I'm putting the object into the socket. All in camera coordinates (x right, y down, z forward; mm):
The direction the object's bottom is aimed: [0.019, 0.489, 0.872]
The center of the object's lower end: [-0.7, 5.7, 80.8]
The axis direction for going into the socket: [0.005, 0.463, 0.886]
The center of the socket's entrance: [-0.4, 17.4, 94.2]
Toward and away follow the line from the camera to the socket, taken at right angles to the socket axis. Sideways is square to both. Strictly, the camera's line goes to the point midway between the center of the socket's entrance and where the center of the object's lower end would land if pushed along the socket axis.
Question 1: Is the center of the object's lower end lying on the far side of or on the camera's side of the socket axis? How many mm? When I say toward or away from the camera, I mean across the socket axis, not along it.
far side, 4.2 mm
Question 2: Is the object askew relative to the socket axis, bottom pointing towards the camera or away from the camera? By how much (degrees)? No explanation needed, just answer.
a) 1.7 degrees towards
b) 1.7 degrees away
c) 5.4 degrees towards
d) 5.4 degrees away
a
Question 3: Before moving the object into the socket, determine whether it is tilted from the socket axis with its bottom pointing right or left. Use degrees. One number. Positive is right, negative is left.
0.7
